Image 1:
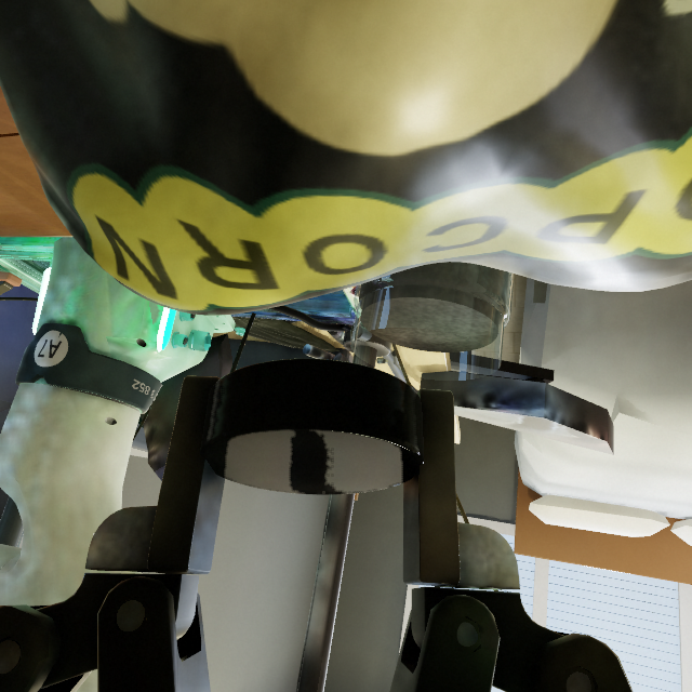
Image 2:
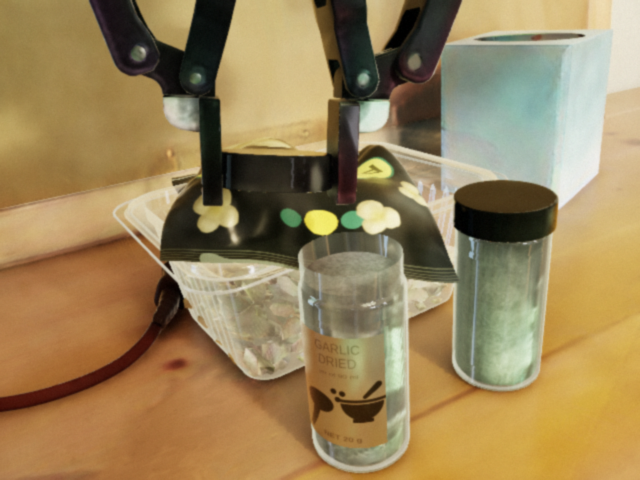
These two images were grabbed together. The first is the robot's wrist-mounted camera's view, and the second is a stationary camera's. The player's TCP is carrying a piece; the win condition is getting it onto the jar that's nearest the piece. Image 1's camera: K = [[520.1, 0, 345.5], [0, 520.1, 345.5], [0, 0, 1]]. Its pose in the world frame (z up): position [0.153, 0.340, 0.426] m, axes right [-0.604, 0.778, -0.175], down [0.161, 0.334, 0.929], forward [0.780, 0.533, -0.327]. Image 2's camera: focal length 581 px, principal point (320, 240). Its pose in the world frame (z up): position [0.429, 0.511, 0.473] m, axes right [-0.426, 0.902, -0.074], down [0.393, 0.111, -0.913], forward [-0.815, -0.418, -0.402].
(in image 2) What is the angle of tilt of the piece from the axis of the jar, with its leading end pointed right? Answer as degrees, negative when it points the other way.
-6.8

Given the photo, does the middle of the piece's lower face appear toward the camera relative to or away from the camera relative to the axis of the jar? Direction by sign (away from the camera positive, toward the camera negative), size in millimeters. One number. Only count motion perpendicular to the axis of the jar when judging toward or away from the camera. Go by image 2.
17.1

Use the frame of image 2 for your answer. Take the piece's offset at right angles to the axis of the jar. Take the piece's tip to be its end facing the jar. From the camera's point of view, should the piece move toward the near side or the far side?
Toward the near side.

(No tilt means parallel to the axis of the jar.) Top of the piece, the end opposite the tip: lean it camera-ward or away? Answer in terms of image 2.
Camera-ward

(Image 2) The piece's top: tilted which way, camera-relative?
Away from the camera.
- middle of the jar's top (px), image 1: (427, 328)
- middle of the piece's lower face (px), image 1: (316, 407)
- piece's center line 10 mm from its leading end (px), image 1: (313, 453)
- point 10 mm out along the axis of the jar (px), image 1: (422, 362)
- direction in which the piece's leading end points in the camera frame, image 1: [0.02, -0.87, 0.50]
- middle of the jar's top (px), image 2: (351, 272)
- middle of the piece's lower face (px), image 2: (274, 185)
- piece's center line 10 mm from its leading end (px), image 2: (274, 159)
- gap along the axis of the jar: 31.2 mm
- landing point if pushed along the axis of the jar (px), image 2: (282, 258)
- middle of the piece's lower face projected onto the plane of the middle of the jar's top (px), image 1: (342, 278)

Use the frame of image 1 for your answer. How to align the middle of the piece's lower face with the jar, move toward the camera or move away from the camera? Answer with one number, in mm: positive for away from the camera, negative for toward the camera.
21.7

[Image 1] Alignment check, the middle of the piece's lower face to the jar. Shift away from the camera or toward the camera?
away
